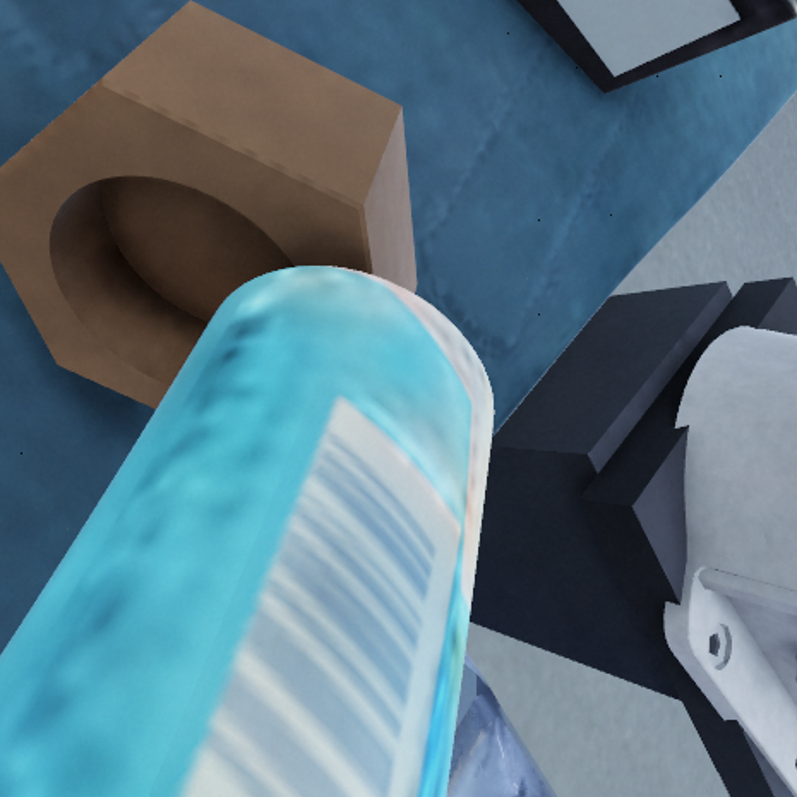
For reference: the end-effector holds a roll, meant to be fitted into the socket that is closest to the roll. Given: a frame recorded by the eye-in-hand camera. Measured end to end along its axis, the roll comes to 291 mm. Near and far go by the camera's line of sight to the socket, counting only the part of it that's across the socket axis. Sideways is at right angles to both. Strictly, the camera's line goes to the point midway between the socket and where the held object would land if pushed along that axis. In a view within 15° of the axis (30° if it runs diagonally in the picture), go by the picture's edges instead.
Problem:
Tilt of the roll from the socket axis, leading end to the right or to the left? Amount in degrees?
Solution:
Right, 3.0 deg
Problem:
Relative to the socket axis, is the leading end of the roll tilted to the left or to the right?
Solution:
Right
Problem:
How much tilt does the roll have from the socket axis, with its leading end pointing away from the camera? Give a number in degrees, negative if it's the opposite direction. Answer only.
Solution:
4.0
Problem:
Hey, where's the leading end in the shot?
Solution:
(349, 383)
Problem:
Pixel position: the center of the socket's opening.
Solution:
(181, 301)
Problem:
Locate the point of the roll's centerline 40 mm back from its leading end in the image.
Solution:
(259, 626)
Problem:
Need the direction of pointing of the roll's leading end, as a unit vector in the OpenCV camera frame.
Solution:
[0.27, -0.58, 0.77]
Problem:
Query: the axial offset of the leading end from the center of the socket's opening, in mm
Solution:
10.5 mm
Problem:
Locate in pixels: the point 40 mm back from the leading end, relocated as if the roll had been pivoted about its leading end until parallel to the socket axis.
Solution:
(268, 642)
